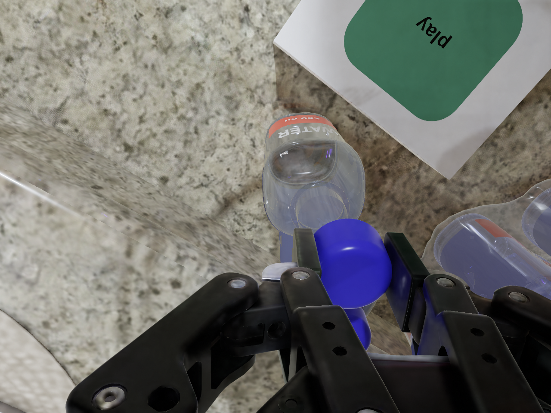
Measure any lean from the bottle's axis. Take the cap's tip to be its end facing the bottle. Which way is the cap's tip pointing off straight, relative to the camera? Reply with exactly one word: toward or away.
toward
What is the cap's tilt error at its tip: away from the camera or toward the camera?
The tip is off by 5.7° toward the camera.
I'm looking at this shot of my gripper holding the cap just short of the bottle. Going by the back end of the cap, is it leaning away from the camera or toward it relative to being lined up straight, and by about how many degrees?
Away from the camera, 5.7°
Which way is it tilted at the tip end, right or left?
right
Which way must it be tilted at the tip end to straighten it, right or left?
left
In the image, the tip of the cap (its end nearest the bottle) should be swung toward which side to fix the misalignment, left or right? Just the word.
left
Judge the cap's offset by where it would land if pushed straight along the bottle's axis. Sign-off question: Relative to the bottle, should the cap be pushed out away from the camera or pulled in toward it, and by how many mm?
Out away from the camera, 1.2 mm
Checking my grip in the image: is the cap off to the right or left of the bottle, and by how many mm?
Right, 4.8 mm
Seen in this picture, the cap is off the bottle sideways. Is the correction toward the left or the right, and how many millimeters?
Toward the left, 4.8 mm
